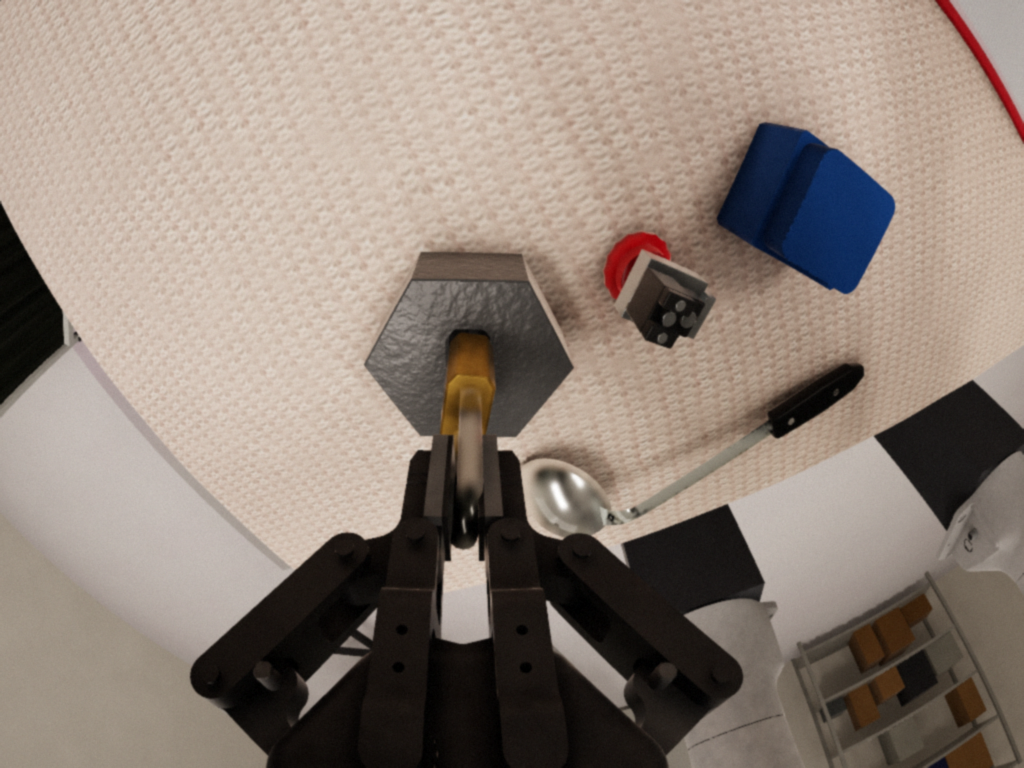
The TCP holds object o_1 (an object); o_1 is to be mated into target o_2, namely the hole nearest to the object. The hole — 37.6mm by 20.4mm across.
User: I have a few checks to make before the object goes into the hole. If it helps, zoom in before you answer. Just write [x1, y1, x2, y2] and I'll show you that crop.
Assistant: [290, 230, 670, 610]
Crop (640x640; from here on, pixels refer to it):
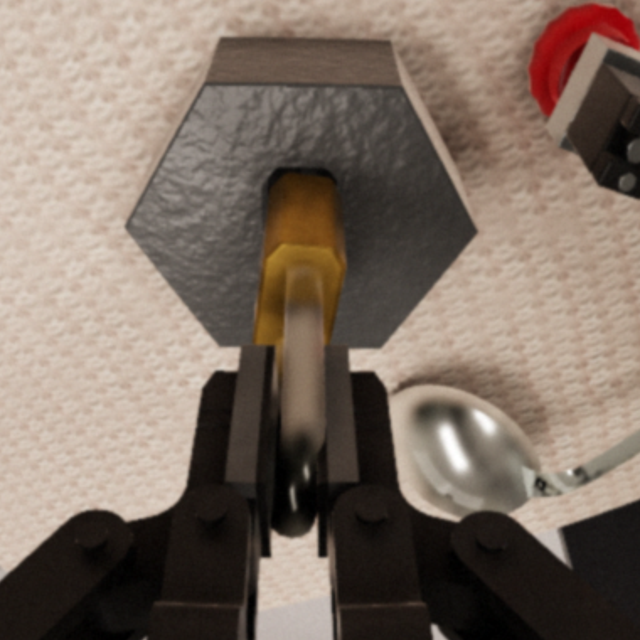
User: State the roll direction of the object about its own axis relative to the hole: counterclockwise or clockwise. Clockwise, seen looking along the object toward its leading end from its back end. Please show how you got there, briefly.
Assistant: Across its leading end, its midline runs from [263, 228] to [334, 237]
Matched to the hole, that would run from [263, 232] to [334, 233]
So it's rolled about 8° clockwise
So: Clockwise
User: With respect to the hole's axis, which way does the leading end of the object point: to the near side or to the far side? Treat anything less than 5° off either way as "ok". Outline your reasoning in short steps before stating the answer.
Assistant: If it were straight, the object would be seen about 32° from end-on
It's seen about 33° from end-on
Its back end leans 33 - 32 = 1° to the far side, so its leading end points to the near side
So: ok
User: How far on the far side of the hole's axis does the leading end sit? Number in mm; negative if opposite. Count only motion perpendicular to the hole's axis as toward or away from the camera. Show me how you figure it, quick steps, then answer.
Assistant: Leading end at [299, 232], hole at [300, 230]
Gap along the axis ≈ 3.7 mm
Pushed straight in, it lands at [299, 225]
Its miss has a component of 5.0 px to the near side
Scale that way ≈ 3.22 px/mm
Offset = 5.0 / 3.22 = 1.6 mm
So: -1.6
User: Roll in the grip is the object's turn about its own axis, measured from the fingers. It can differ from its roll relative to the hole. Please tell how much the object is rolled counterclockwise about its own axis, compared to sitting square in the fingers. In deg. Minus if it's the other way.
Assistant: -8
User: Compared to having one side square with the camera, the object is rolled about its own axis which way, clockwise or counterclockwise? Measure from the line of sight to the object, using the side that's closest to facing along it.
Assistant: Clockwise
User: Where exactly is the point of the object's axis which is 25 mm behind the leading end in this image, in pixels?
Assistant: [297, 291]
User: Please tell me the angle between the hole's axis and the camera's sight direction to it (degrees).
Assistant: 32
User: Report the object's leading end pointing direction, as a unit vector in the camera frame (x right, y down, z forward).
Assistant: [-0.07, -0.57, 0.82]
